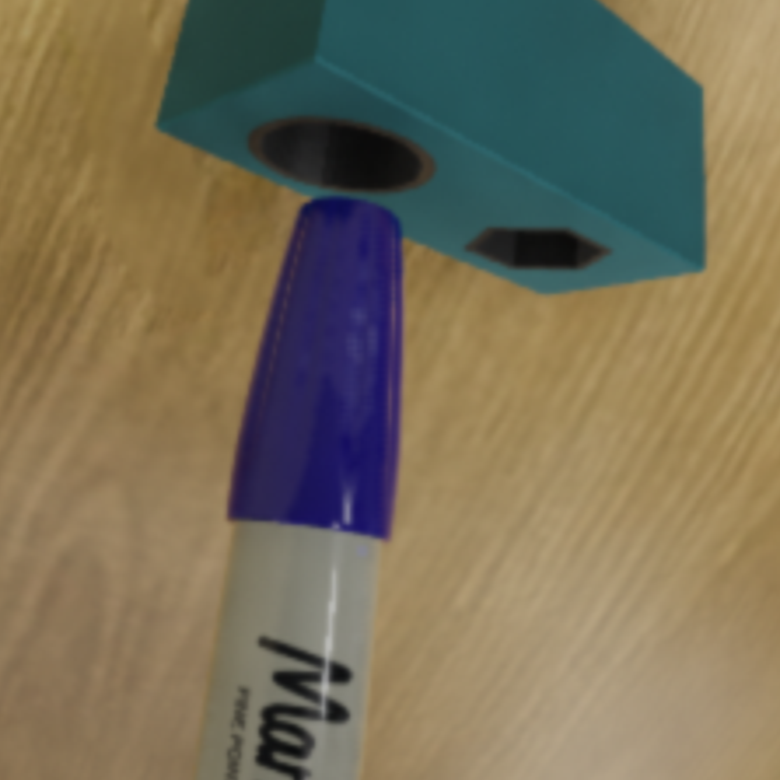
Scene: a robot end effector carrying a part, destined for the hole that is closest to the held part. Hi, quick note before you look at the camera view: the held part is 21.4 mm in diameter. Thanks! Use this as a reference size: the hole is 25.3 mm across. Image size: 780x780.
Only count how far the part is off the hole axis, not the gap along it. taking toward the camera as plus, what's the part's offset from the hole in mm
+5.8 mm

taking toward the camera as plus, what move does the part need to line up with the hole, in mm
-5.8 mm

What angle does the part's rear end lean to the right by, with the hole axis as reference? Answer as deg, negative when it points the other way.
+0.9

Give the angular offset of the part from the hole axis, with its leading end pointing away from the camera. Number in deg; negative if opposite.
+6.6

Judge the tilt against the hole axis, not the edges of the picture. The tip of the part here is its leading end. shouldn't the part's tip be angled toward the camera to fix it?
yes

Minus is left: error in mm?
2.6 mm

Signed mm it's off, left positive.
-2.6 mm

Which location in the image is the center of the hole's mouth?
x=340, y=158

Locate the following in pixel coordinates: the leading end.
x=348, y=220

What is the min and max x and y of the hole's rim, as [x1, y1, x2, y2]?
[260, 122, 422, 189]

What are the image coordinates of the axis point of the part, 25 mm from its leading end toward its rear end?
x=326, y=389

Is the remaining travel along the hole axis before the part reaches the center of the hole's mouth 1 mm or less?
No

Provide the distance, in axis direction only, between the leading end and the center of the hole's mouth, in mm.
11.6

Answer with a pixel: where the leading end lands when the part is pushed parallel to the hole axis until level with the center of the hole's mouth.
x=360, y=146

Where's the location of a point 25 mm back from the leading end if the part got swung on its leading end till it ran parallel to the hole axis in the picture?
x=322, y=392

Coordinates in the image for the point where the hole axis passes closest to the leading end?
x=329, y=229
